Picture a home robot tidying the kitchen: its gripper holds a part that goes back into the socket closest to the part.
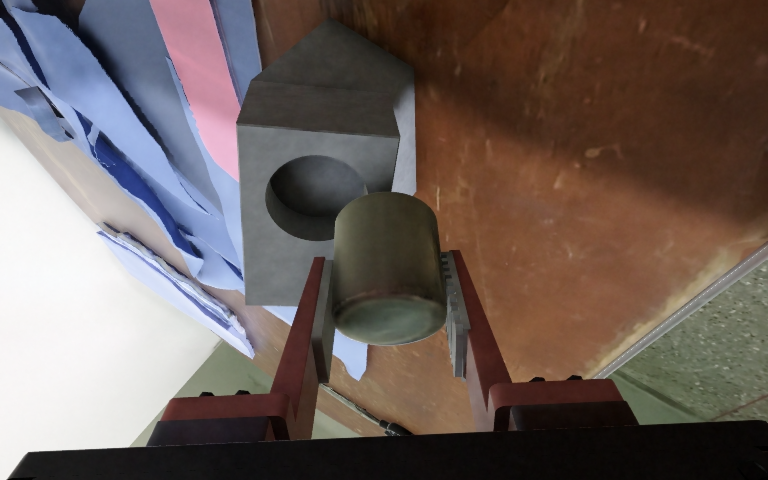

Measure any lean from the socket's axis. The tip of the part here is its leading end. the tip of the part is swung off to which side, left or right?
right
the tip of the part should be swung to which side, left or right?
left
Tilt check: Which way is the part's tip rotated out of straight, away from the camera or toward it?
The tip is rotated 15° toward the camera.
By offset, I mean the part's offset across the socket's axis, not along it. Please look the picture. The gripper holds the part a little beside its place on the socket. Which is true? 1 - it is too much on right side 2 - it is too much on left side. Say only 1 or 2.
1
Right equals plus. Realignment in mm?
-25.2 mm
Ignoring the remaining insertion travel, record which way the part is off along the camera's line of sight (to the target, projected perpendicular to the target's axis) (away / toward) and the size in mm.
Away, 6.3 mm
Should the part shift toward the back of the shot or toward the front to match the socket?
Toward the front
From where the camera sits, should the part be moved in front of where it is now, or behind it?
in front
